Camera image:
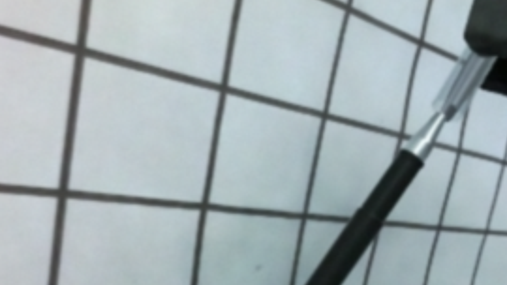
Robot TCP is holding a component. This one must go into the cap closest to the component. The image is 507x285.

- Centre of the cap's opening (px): [446, 111]
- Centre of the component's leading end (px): [442, 114]
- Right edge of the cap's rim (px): [460, 118]
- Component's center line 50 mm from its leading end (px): [345, 252]
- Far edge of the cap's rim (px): [442, 117]
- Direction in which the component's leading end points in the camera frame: [0.57, -0.82, 0.00]
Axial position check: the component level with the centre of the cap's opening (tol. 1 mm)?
Yes
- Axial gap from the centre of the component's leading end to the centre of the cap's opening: 1 mm
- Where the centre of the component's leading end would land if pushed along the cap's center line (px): [443, 112]
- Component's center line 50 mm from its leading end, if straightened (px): [358, 256]
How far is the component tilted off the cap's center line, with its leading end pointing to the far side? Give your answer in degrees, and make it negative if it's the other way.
-11
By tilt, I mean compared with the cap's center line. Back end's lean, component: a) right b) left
b
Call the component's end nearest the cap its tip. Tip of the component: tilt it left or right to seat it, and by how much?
Left by 5°
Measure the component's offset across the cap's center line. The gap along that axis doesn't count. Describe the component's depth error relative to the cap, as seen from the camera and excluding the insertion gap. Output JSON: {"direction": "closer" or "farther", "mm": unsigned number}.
{"direction": "farther", "mm": 2}
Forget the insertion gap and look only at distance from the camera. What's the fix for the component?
Move it toward the camera.
